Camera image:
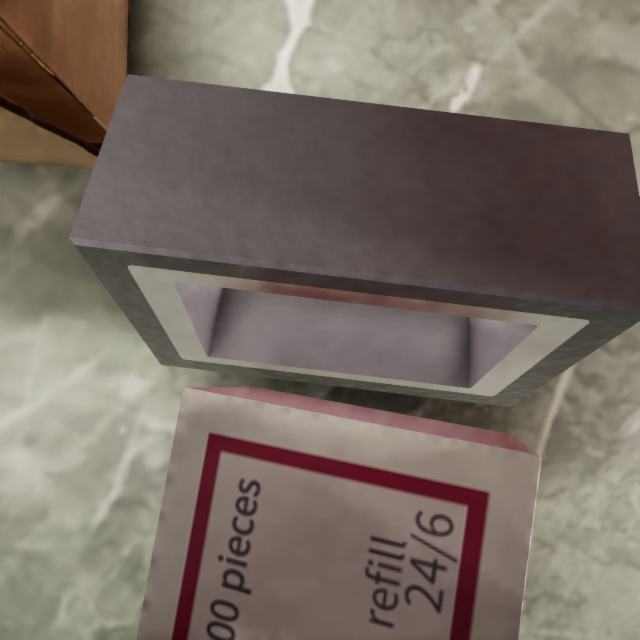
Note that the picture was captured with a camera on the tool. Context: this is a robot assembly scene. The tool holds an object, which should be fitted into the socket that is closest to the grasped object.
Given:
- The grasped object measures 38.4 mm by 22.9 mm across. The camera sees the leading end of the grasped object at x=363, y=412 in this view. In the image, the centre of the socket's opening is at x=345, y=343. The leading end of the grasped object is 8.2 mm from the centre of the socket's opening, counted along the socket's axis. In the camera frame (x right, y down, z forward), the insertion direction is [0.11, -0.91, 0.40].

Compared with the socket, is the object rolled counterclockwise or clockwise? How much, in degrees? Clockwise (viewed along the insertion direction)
counterclockwise, 14°

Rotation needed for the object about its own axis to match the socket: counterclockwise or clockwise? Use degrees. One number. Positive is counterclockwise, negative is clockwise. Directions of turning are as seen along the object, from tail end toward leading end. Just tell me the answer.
-14

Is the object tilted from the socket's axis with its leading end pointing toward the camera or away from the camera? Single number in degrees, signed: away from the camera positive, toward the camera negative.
-19

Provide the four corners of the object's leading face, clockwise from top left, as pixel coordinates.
x=181, y=386, x=254, y=386, x=515, y=434, x=542, y=455

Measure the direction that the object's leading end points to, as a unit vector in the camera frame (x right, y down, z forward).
[0.16, -0.98, 0.08]

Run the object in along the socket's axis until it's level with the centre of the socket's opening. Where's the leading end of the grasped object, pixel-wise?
x=368, y=351

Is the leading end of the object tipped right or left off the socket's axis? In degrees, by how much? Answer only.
right, 4°

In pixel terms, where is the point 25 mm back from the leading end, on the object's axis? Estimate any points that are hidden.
x=331, y=619

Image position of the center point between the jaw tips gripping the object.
x=294, y=631

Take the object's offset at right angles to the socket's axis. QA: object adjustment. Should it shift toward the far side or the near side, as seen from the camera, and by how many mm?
Near side, 2 mm

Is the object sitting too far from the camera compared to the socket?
Yes
